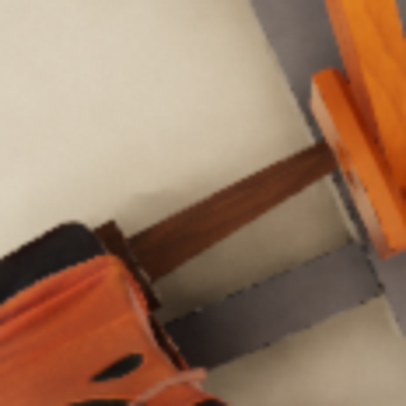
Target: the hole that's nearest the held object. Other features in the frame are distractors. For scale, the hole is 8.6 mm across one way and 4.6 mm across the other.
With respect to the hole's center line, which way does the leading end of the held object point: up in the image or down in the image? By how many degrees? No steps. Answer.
up, 5 degrees
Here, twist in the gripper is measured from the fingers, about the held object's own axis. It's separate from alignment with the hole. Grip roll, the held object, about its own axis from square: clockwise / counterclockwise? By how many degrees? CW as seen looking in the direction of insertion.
Unclear from this view: probably between 24 degrees clockwise and 28 degrees counterclockwise. A closer look or another angle would help.
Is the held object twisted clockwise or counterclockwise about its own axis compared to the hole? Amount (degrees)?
Unclear from this view: somewhere between 38 degrees clockwise and 14 degrees counterclockwise. A closer look or another angle would help.
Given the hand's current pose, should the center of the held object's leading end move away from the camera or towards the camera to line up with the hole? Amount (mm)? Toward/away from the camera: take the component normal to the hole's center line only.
Hard to tell from this view: probably between 19.0 mm towards and 3.0 mm away. A closer look or another angle would help.
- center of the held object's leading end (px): [331, 153]
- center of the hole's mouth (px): [345, 163]
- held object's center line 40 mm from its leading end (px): [138, 262]
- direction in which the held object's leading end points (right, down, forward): [0.87, -0.49, 0.06]
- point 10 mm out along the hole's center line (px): [294, 186]
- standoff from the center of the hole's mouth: 1.2 mm
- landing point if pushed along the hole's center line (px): [337, 150]
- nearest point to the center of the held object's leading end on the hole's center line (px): [339, 165]
